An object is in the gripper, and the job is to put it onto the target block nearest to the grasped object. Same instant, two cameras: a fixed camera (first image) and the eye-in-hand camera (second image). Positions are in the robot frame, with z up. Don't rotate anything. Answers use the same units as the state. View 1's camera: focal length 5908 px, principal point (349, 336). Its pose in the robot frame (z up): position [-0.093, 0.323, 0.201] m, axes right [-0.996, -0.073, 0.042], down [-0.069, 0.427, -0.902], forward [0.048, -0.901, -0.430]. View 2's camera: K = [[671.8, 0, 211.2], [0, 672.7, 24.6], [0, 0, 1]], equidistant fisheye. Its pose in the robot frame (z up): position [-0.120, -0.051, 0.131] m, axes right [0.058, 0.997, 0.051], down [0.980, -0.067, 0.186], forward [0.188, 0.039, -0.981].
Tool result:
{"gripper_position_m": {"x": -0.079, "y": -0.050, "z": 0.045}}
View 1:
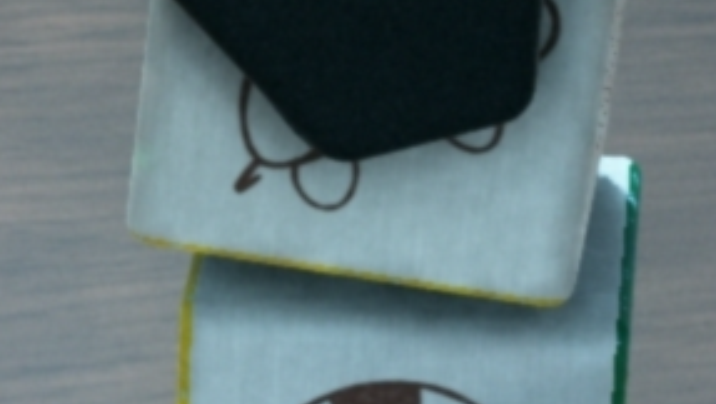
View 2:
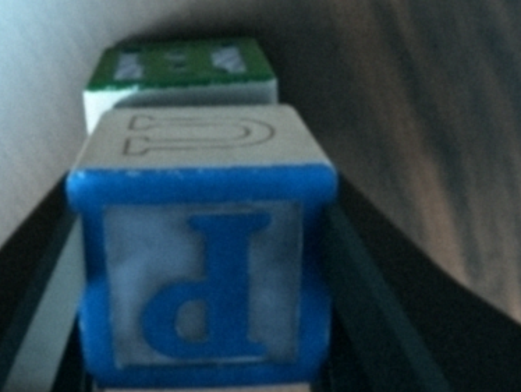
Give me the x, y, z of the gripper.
{"x": -0.079, "y": -0.050, "z": 0.045}
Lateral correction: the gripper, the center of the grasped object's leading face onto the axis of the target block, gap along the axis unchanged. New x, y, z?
{"x": -0.082, "y": -0.052, "z": 0.045}
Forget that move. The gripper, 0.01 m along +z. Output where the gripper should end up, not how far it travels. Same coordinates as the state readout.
{"x": -0.079, "y": -0.050, "z": 0.055}
